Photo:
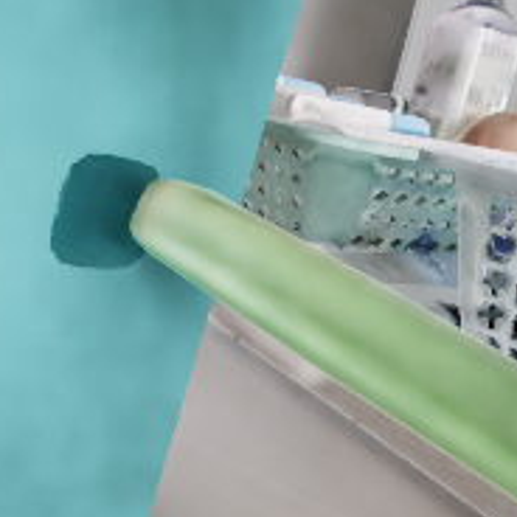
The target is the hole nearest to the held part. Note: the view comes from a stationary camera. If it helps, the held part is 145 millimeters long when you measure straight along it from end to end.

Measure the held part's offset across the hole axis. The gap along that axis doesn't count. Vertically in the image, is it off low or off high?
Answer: High
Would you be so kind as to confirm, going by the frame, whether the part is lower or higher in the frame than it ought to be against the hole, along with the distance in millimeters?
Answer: Higher, 3.0 mm
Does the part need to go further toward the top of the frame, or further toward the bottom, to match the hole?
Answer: Further toward the bottom
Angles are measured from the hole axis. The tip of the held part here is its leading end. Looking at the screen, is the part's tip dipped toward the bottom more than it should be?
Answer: No
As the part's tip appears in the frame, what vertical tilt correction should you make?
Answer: Tip tilted down
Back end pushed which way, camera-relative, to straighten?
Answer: Toward the camera.
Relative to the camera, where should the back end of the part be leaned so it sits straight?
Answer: Toward the camera
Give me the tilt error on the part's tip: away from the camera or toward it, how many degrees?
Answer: Toward the camera, 6.9°
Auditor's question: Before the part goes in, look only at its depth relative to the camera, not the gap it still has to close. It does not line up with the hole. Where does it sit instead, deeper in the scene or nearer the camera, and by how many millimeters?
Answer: Deeper in the scene, 4.6 mm
